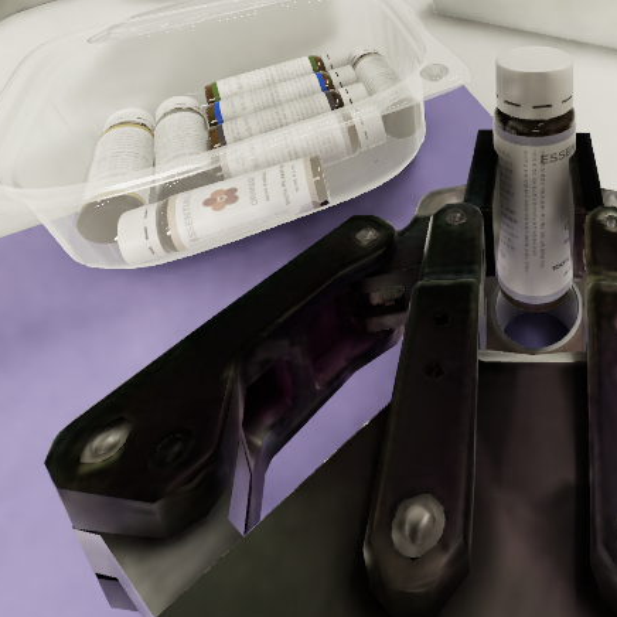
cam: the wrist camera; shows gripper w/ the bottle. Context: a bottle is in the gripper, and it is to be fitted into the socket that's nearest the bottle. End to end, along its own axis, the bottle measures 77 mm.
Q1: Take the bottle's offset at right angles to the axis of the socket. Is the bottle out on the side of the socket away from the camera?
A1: Yes
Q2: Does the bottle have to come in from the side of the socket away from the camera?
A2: Yes
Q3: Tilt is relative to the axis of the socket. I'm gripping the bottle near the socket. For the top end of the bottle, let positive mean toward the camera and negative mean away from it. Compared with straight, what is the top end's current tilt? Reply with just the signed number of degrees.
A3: -11
